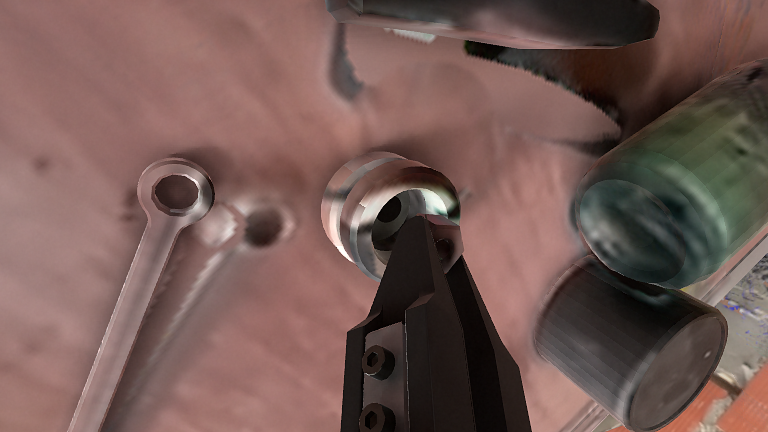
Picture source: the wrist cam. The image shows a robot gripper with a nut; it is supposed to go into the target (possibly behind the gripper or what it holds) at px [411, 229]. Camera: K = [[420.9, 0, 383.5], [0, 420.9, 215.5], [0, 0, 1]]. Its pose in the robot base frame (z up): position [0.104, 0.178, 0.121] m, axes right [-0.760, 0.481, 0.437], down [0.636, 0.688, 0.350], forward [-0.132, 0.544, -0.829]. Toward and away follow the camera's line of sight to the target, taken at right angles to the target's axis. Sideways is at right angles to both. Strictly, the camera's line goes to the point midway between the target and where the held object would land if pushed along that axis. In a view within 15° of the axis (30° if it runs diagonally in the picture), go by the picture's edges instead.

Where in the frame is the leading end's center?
[422, 236]

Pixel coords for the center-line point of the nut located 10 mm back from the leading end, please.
[442, 251]

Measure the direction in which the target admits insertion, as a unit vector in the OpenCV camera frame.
[-0.44, -0.35, 0.83]

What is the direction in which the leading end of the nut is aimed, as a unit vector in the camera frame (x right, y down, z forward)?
[-0.45, -0.34, 0.83]

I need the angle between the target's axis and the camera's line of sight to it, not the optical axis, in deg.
38°

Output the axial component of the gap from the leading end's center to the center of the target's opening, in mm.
8 mm

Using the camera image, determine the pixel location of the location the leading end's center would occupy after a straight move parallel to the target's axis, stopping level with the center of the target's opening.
[407, 225]

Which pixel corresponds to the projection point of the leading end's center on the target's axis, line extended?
[425, 241]

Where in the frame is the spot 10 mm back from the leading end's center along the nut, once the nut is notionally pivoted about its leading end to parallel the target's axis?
[441, 251]

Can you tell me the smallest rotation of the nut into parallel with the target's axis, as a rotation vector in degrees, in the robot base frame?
[0, 1, 0]

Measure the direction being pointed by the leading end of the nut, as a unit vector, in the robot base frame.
[0.02, 0.00, -1.00]

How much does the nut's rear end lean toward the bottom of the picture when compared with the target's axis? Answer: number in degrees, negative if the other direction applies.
-1

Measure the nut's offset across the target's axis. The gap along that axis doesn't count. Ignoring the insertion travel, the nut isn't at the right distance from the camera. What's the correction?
Move it farther from the camera.

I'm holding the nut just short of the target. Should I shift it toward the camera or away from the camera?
I should shift it away from the camera.

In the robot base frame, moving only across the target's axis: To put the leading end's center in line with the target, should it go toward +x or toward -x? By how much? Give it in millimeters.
0 mm

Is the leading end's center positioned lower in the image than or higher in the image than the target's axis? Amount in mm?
0 mm

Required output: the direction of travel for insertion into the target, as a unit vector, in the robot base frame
[0.00, 0.00, -1.00]
